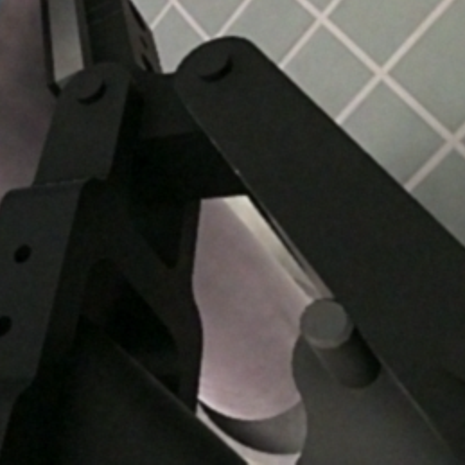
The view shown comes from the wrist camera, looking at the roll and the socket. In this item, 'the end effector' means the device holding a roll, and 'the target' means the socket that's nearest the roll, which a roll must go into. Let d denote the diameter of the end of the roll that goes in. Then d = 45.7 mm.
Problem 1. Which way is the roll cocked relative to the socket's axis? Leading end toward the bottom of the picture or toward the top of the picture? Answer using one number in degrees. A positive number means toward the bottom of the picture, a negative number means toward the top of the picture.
7
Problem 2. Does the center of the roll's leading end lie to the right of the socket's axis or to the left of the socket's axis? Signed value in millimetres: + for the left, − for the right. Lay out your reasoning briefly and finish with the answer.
Leading end at (246, 339), socket at (266, 362)
Gap along the axis ≈ 16.3 mm
Pushed straight in, it lands at (249, 350)
Its miss has a component of 14.7 px to the left
Scale that way ≈ 3.25 px/mm
Offset = 14.7 / 3.25 = 4.5 mm
Answer: 4.5
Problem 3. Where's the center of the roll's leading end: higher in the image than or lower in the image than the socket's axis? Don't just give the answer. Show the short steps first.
Leading end at (246, 339), socket at (266, 362)
Gap along the axis ≈ 16.3 mm
Pushed straight in, it lands at (249, 350)
Its miss has a component of 13.1 px toward the top of the picture
Scale that way ≈ 3.46 px/mm
Offset = 13.1 / 3.46 = 3.8 mm
Answer: higher
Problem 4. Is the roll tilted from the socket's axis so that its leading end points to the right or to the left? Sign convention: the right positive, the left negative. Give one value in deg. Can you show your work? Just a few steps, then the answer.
Leading end at (246, 339)
50 mm back along its center line: (182, 279)
If it were straight, that would be at (235, 297)
The difference has a component of 49.8 px to the left
At about 3.83 px/mm, that's 49.8 / 3.83 = 13.0 mm
Its rear end leans asin(13.0 / 50) = 15° that way, so its leading end points to the right
Answer: 15
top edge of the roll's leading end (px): (235, 266)
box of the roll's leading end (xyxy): [176, 265, 323, 420]
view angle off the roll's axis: 25°
